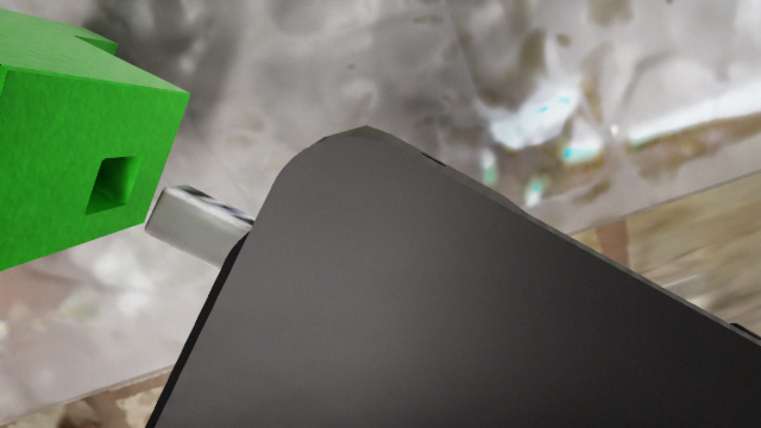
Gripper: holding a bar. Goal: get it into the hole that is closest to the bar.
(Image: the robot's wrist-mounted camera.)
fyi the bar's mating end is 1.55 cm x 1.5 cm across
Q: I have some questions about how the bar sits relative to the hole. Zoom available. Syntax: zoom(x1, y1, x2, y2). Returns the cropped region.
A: zoom(30, 100, 230, 300)
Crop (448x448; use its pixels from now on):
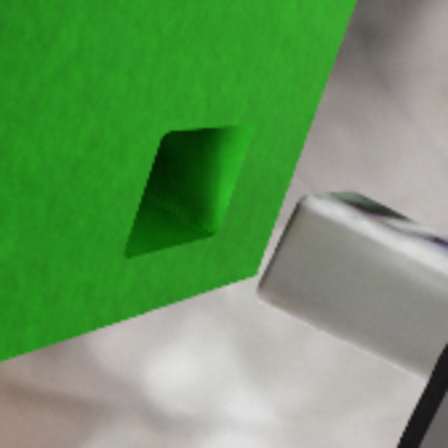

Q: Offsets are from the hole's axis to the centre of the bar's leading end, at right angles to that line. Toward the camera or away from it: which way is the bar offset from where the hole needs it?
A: Away

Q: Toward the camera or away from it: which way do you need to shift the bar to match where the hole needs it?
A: Toward
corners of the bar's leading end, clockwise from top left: [299, 191], [347, 184], [301, 281], [248, 300]
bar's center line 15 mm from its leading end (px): [410, 291]
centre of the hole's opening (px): [192, 187]
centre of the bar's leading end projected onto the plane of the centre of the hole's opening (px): [204, 192]
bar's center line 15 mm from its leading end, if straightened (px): [406, 291]

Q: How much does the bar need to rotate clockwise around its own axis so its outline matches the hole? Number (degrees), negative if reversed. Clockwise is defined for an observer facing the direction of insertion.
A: -8
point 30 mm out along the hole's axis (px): [408, 293]
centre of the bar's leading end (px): [300, 239]

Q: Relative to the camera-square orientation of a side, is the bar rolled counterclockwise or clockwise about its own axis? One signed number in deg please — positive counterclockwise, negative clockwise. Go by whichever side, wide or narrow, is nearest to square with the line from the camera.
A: +16

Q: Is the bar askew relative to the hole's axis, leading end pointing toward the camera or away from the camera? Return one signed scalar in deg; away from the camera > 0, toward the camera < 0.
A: -7

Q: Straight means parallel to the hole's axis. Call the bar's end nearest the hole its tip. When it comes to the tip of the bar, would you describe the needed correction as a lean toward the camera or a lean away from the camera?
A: Away
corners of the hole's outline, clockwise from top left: [163, 131], [256, 123], [217, 235], [121, 260]
